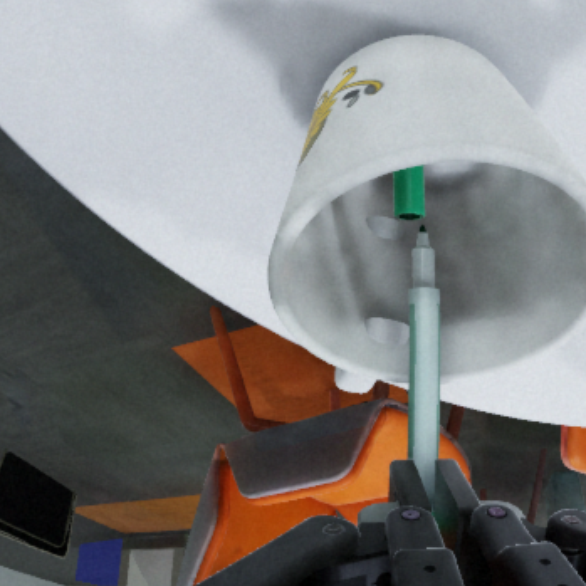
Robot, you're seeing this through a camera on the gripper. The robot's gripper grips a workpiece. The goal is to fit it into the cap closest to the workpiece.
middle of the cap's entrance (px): (409, 216)
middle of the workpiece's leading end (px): (422, 224)
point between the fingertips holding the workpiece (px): (421, 488)
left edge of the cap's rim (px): (398, 216)
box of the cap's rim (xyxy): [398, 213, 420, 219]
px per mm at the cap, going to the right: 3.1
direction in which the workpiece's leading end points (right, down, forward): [0.00, -1.00, -0.06]
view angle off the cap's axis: 74.0°
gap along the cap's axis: 3.3 mm
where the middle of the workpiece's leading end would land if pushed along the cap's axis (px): (422, 215)
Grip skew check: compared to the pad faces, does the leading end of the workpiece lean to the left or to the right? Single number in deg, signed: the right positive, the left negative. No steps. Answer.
-0.1
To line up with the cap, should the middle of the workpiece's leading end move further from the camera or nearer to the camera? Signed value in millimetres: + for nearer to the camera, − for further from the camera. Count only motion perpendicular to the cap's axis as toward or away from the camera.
-1.7
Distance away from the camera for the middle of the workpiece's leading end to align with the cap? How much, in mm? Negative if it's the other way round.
1.7
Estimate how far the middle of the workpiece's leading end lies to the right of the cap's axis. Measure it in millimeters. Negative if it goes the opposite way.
4.1
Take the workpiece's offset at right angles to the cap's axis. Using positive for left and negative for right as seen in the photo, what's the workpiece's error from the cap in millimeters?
-4.1 mm
